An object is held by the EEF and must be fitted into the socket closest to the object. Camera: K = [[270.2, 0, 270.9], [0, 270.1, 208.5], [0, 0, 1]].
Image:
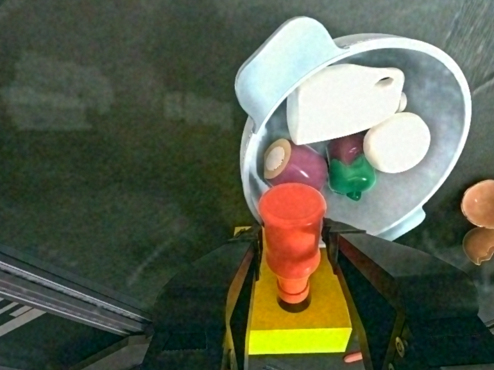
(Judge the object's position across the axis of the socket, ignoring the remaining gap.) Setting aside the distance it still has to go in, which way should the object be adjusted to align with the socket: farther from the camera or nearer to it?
Nearer
